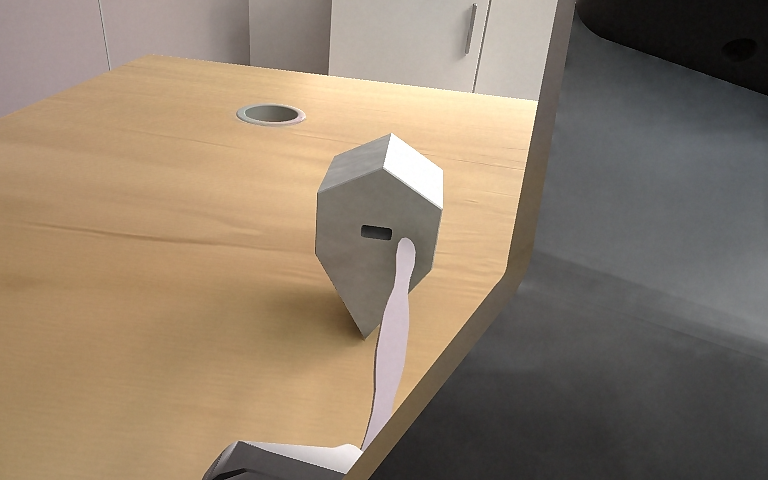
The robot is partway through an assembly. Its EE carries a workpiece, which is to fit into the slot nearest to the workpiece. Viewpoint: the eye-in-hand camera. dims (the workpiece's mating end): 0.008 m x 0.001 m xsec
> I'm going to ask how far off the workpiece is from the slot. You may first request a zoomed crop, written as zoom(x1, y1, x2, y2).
zoom(340, 150, 510, 320)
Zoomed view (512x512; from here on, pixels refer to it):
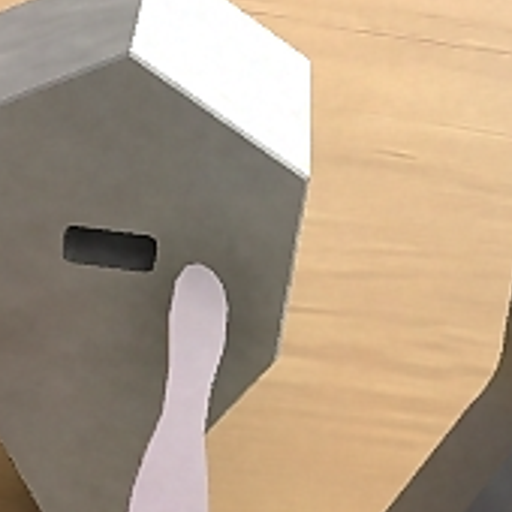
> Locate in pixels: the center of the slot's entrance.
[109, 249]
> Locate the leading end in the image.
[205, 268]
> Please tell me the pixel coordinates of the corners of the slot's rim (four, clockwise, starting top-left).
[64, 224], [158, 236], [154, 273], [60, 261]
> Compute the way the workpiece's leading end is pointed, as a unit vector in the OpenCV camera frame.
[0.12, -0.52, 0.84]
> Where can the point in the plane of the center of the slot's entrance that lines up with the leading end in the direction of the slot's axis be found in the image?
[207, 244]
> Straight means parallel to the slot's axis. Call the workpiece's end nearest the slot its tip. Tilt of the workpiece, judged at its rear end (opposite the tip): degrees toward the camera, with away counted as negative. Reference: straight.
-2°
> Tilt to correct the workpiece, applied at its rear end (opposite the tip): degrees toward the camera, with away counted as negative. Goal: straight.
2°
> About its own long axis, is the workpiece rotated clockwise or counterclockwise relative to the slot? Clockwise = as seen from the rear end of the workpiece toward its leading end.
clockwise
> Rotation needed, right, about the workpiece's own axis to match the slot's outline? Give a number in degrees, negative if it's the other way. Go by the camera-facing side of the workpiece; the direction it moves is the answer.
-23
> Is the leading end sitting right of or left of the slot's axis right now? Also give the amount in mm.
right, 13 mm
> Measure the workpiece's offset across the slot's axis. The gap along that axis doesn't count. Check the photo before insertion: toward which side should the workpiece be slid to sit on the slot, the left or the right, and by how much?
The left, 13 mm
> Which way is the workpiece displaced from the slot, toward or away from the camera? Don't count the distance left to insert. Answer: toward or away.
toward
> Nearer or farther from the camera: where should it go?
farther
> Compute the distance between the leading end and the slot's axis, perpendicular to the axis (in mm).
13 mm
